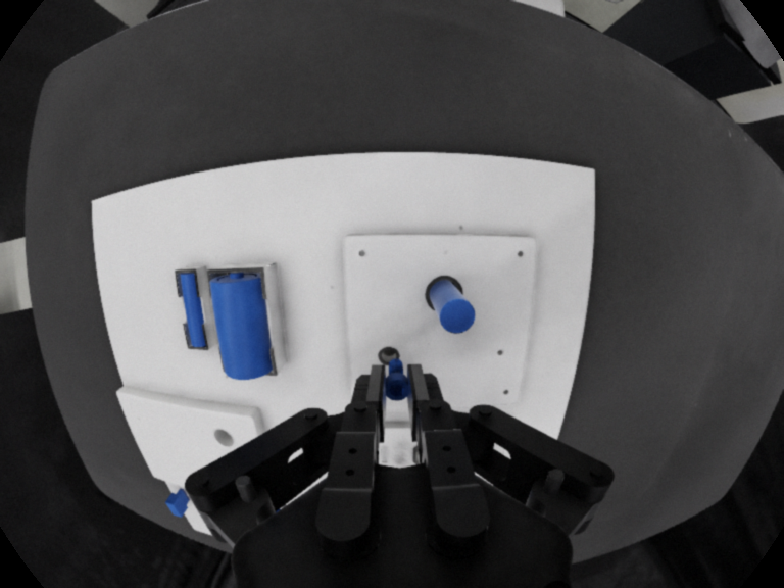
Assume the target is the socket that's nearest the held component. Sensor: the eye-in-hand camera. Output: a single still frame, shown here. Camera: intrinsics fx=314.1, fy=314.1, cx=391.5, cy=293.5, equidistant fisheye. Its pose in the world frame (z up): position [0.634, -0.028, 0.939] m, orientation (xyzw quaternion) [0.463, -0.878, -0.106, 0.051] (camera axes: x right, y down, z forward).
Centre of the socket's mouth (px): (388, 356)
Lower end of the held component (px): (395, 364)
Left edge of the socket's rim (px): (381, 356)
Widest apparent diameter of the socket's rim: 15 px
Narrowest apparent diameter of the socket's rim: 13 px
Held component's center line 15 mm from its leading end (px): (396, 377)
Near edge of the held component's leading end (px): (395, 358)
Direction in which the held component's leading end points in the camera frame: [0.00, -0.24, 0.97]
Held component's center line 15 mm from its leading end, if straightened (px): (395, 377)
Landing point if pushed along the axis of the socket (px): (395, 359)
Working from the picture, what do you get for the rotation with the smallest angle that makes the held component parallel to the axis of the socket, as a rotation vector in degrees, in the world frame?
[0, 1, 0]
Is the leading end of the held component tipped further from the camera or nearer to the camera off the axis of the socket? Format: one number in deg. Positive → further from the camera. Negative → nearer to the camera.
-1
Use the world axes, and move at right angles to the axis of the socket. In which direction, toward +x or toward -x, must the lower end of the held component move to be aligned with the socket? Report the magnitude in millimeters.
4 mm +x
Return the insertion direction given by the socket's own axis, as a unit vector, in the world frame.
[0.00, 0.00, -1.00]
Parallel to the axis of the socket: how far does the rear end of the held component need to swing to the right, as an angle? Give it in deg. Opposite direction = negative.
-1
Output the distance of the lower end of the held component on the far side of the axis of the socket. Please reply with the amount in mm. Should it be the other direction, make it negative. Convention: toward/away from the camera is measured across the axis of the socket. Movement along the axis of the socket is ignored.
2
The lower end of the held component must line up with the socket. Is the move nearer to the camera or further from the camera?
Nearer
